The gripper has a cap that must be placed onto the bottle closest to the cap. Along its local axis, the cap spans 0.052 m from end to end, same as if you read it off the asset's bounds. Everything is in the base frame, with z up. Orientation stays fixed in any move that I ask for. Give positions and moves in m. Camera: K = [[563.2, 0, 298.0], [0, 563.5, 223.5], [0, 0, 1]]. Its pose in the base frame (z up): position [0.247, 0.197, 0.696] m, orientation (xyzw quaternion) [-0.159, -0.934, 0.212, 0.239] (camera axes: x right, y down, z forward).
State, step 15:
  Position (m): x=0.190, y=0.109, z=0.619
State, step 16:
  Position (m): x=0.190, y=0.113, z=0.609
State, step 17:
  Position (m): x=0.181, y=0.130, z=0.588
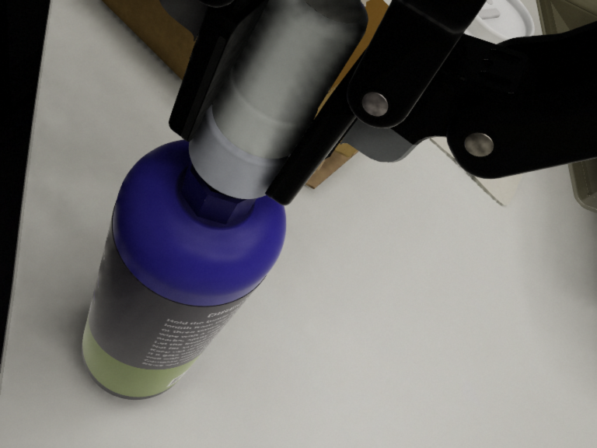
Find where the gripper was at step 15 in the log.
x=0.190, y=0.109, z=0.619
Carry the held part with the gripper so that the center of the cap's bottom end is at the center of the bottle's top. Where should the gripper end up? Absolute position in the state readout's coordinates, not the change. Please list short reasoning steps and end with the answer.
Now at x=0.181, y=0.130, z=0.588
Move by x=0.002, y=0.002, z=-0.001
x: 0.181 + 0.002 = 0.183
y: 0.130 + 0.002 = 0.132
z: 0.588 - 0.001 = 0.587
=> x=0.183, y=0.132, z=0.587
